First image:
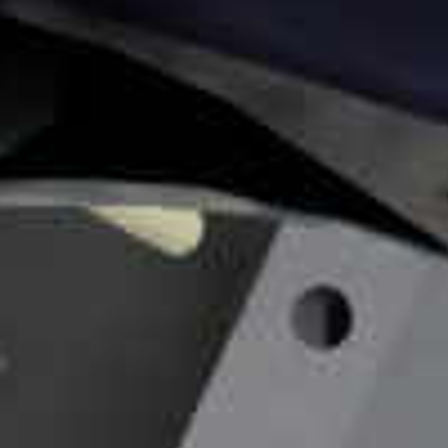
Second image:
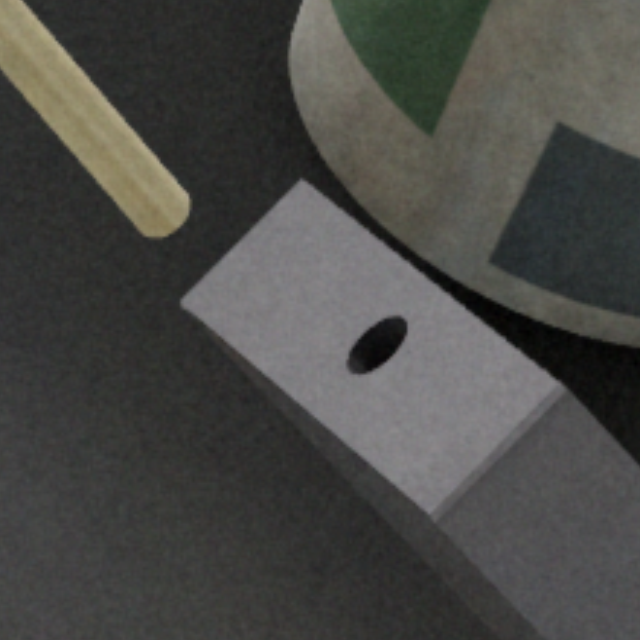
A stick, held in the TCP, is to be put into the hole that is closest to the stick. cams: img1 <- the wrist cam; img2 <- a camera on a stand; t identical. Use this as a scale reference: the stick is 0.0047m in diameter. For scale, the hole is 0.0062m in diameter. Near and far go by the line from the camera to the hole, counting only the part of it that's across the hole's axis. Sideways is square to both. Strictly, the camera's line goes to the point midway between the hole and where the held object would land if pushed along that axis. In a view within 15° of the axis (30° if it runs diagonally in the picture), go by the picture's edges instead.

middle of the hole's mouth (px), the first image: (321, 317)
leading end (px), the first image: (181, 229)
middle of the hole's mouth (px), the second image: (377, 345)
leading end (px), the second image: (170, 220)
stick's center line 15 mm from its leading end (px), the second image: (61, 93)
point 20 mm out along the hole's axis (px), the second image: (224, 184)
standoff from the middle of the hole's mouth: 21.1 mm
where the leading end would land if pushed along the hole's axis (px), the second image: (331, 389)
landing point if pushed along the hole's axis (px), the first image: (277, 293)

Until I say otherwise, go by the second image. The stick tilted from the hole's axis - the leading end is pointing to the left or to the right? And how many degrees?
left, 3°

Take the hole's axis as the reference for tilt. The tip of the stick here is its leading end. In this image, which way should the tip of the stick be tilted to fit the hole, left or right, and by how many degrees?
Right, 3 degrees

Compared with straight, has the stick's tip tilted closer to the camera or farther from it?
Farther from the camera.

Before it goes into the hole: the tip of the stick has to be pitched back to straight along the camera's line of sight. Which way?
Toward the lens
